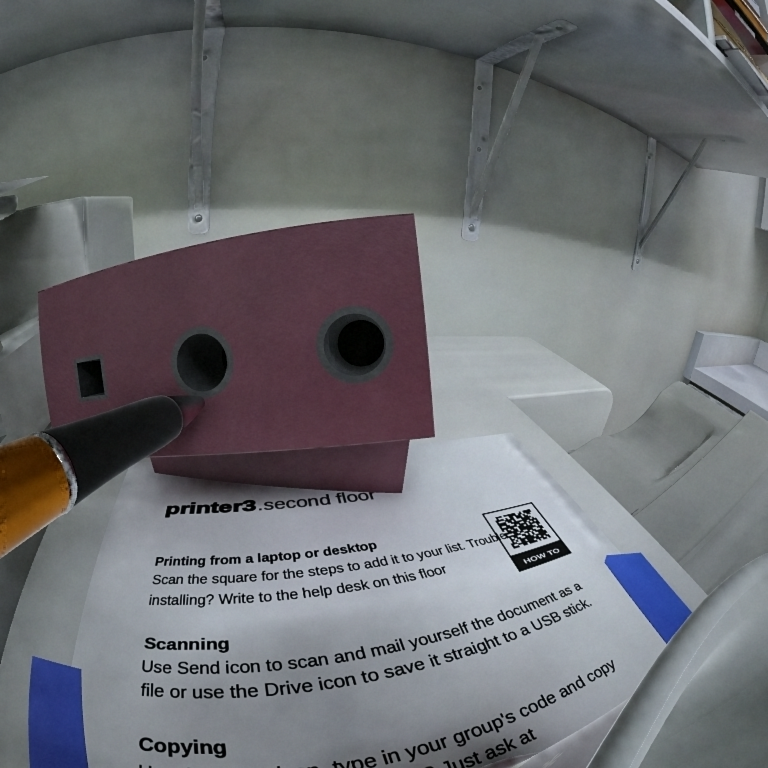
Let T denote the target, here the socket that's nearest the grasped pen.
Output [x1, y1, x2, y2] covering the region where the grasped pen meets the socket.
[90, 280, 310, 500]
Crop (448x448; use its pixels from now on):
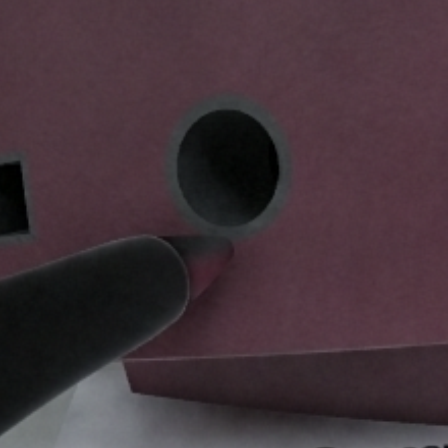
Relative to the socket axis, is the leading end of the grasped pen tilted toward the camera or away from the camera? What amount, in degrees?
0°
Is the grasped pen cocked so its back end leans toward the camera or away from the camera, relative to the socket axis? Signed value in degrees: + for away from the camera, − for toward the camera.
0
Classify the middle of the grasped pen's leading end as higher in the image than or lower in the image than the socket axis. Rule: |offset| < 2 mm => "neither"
Lower
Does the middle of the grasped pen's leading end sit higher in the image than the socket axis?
No
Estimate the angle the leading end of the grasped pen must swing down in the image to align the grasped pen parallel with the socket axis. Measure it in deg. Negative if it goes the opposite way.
1
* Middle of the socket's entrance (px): (226, 168)
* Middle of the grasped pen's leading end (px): (222, 249)
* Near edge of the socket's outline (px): (277, 154)
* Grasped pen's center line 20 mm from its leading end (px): (144, 284)
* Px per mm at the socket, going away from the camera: 6.8
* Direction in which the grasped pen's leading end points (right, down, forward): [-0.02, -0.14, 0.99]
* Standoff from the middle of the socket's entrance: 0.6 mm
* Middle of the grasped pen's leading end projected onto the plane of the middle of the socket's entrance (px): (224, 248)
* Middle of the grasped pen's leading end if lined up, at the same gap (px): (223, 168)
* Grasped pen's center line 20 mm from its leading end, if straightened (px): (142, 280)
